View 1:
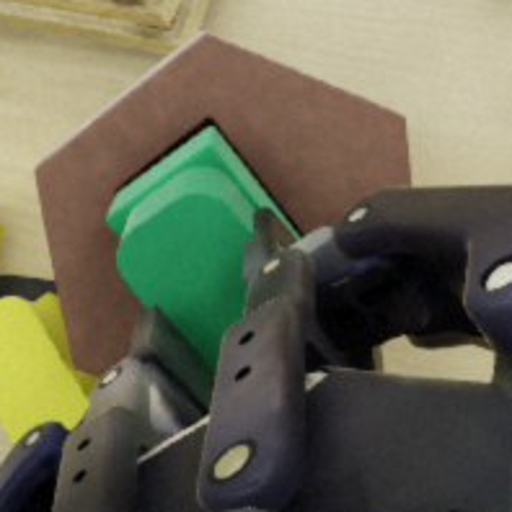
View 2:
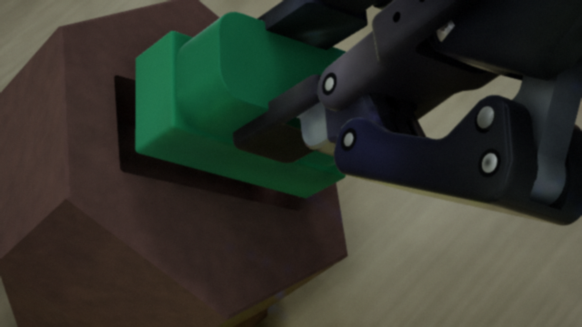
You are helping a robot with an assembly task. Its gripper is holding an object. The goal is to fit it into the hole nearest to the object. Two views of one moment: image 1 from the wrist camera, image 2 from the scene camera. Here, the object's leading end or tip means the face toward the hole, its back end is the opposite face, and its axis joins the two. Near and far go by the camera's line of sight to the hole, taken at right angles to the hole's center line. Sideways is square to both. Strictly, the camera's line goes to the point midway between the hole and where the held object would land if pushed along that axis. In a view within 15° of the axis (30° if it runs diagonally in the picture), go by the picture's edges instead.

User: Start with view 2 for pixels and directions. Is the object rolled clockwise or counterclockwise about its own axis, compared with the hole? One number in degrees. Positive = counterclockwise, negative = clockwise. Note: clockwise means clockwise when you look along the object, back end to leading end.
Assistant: -1
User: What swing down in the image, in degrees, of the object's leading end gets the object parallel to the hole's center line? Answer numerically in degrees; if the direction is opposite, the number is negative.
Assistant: 5
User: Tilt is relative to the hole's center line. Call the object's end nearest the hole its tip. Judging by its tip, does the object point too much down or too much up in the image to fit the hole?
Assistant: up
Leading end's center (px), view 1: [237, 254]
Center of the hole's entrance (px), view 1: [235, 247]
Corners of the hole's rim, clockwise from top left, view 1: [110, 192], [209, 115], [354, 297], [259, 368]
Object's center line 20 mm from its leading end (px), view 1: [238, 285]
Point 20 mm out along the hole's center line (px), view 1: [241, 269]
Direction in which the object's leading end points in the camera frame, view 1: [-0.04, -0.26, 0.97]
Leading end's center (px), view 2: [224, 129]
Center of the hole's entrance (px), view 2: [209, 144]
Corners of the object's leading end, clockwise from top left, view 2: [135, 56], [302, 110], [307, 198], [135, 152]
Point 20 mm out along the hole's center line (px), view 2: [246, 113]
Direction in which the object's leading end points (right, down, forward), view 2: [-0.62, 0.35, 0.70]
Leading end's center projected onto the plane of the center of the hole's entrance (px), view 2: [208, 143]
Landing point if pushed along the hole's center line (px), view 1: [235, 245]
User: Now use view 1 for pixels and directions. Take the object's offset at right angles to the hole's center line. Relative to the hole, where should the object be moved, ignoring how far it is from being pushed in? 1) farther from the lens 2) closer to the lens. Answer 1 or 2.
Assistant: 1
